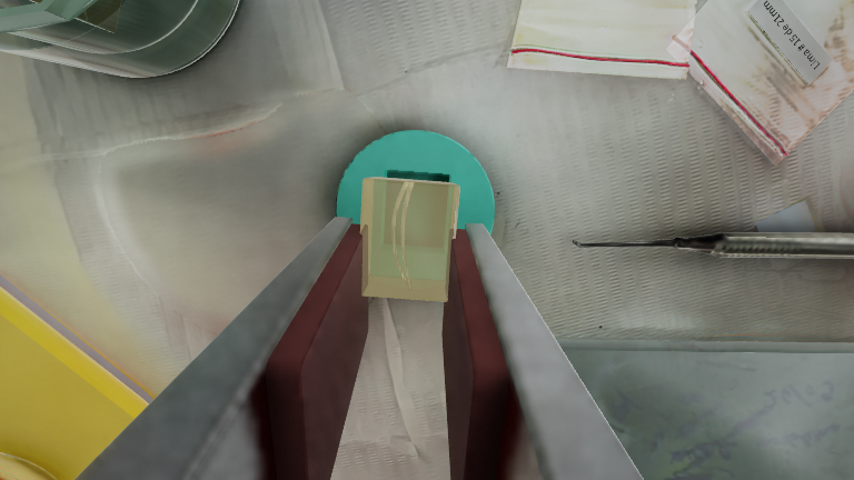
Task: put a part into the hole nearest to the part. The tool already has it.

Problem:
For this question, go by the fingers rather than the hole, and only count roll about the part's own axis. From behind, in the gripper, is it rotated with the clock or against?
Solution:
with
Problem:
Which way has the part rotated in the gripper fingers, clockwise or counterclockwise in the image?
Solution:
Clockwise
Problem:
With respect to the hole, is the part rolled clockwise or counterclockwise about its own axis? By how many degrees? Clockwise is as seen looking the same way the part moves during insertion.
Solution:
0.1 degrees clockwise
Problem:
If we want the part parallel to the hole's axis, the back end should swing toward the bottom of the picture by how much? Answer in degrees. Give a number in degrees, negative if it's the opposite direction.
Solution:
1.0
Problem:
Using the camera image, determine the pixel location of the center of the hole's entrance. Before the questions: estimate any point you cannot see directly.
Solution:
(415, 212)
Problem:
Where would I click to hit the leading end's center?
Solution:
(410, 229)
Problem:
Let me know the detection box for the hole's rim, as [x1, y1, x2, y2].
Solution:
[380, 169, 451, 254]
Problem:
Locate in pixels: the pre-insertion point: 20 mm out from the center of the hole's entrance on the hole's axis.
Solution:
(412, 223)
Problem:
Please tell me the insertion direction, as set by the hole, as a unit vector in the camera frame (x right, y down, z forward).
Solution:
[0.00, -0.19, 0.98]
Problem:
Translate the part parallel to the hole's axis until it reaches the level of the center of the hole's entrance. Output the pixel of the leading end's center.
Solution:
(415, 212)
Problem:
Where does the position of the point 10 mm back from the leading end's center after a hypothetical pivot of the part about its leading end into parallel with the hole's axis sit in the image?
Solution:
(408, 239)
